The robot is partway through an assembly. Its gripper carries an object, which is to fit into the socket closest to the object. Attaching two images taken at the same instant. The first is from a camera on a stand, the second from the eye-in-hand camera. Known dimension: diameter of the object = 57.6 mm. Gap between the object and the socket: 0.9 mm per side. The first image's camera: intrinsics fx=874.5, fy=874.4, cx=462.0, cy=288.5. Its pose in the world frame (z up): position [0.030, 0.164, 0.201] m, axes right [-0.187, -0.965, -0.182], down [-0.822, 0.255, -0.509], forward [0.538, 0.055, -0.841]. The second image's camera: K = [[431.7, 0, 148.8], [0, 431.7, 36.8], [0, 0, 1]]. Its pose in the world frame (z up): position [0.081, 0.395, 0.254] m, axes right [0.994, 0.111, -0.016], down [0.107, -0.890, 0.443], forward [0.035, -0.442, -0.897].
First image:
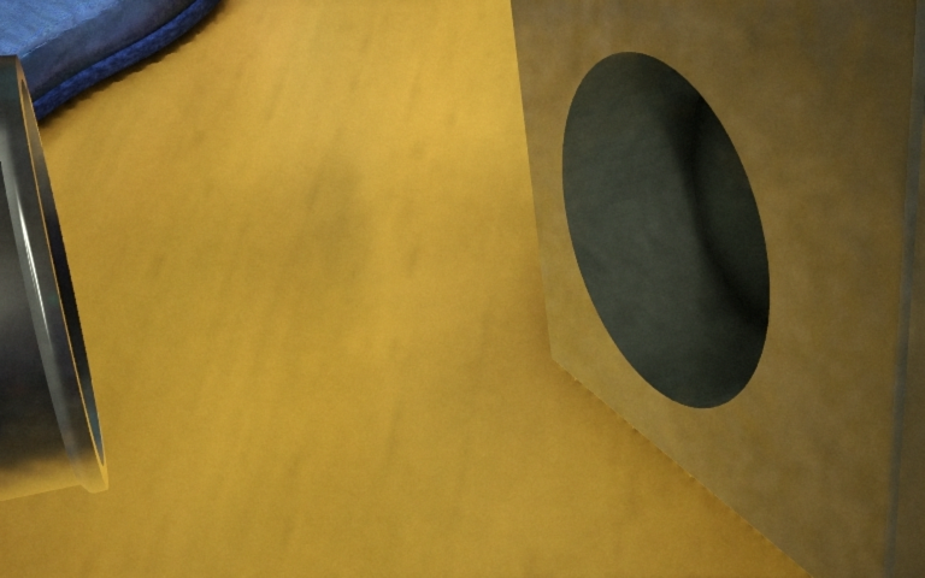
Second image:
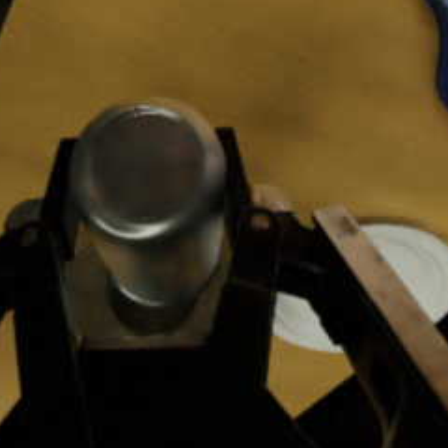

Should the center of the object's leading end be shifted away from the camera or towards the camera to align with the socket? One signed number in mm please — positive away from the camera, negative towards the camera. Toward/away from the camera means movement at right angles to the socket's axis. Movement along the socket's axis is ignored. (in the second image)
13
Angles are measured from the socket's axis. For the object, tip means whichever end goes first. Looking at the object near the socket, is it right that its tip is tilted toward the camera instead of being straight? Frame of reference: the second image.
No
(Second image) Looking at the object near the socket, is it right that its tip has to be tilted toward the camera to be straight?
Yes
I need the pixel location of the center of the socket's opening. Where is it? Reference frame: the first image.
[648, 235]
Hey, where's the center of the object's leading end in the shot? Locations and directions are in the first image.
[65, 276]
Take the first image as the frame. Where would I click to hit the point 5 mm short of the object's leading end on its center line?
[25, 283]
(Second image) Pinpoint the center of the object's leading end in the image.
[161, 237]
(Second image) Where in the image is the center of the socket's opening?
[152, 279]
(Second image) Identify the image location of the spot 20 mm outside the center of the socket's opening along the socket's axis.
[149, 267]
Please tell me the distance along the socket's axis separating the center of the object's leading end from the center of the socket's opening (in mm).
87 mm
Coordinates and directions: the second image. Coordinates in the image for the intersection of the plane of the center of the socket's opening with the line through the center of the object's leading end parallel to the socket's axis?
[173, 298]
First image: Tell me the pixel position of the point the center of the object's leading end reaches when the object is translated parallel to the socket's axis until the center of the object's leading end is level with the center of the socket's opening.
[625, 136]
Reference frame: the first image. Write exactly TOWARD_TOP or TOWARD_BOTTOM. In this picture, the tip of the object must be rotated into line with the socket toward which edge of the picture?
TOWARD_TOP
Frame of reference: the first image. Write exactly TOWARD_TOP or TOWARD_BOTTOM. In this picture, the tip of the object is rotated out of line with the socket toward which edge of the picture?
TOWARD_BOTTOM
